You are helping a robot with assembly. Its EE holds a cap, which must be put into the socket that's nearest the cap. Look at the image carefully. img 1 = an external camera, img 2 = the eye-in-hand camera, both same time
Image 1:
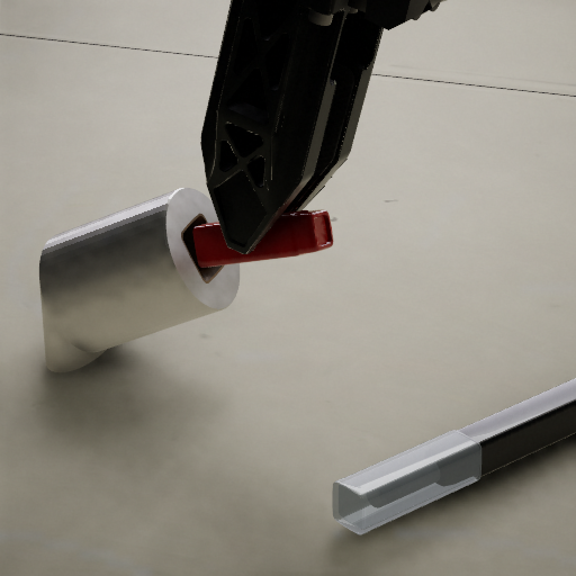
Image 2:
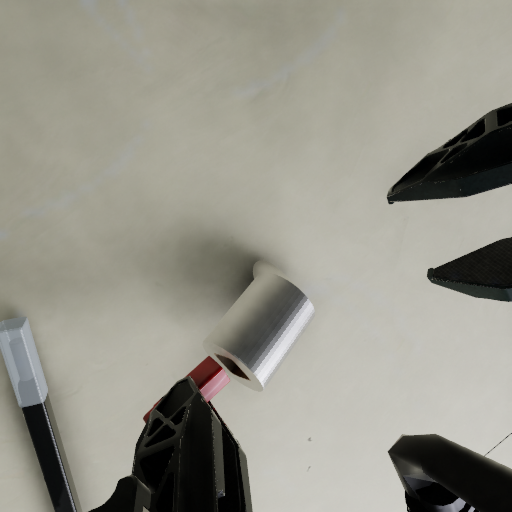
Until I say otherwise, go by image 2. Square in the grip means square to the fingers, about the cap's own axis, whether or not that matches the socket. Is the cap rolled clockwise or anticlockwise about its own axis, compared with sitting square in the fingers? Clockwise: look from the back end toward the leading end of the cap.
Clockwise
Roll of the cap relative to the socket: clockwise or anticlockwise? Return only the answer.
Clockwise
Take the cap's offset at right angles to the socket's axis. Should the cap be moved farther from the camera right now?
Yes
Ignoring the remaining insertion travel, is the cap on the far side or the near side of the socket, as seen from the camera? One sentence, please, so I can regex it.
It is on the near side.
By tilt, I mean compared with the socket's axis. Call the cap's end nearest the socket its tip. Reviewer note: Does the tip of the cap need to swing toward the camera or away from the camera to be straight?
The tip needs to swing 5° away from the camera.
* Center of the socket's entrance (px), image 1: (203, 248)
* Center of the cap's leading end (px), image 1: (206, 245)
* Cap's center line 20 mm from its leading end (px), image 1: (272, 236)
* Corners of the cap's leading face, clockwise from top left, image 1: (191, 227), (213, 221), (220, 262), (198, 269)
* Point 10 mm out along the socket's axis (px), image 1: (235, 237)
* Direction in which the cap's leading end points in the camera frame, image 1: [-0.85, 0.10, 0.51]
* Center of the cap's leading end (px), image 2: (219, 367)
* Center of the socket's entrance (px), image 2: (232, 366)
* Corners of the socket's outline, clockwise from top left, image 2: (213, 353), (231, 359), (251, 381), (232, 373)
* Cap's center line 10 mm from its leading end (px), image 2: (201, 384)
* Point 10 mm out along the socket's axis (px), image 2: (217, 385)
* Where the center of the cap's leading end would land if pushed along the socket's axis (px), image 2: (226, 358)
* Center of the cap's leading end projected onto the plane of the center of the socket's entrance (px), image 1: (191, 250)
